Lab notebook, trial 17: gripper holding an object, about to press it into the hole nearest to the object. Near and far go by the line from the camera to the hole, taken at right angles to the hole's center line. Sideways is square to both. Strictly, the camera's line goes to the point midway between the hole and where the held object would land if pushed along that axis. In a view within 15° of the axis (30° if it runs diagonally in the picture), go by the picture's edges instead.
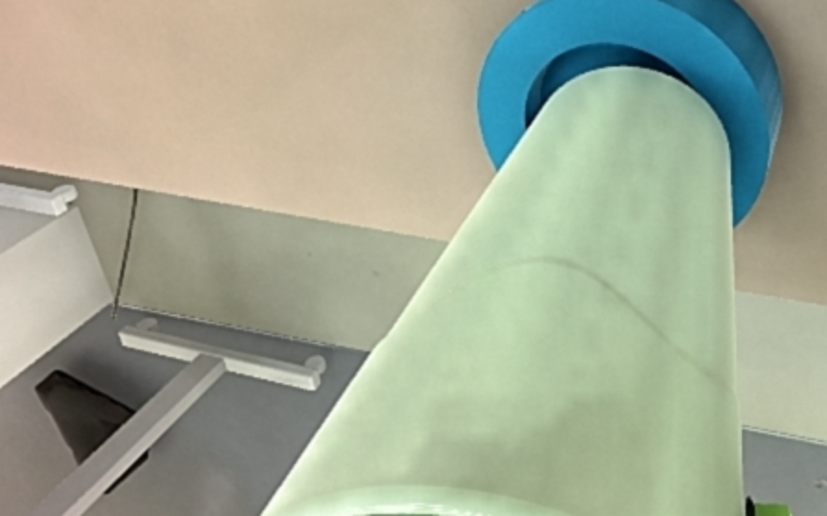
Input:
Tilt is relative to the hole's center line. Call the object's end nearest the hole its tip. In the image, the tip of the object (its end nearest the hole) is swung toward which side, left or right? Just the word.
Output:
left
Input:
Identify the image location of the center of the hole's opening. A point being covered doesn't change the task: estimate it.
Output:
[617, 135]
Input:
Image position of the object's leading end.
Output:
[631, 151]
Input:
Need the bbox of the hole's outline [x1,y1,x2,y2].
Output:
[524, 43, 715, 218]
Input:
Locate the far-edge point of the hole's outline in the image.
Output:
[577, 201]
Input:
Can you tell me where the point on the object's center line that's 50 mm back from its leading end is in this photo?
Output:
[605, 245]
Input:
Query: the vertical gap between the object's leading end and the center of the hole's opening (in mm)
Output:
6 mm
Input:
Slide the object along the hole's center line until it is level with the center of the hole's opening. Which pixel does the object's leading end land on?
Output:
[637, 142]
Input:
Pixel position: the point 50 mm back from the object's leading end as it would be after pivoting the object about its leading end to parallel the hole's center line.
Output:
[580, 239]
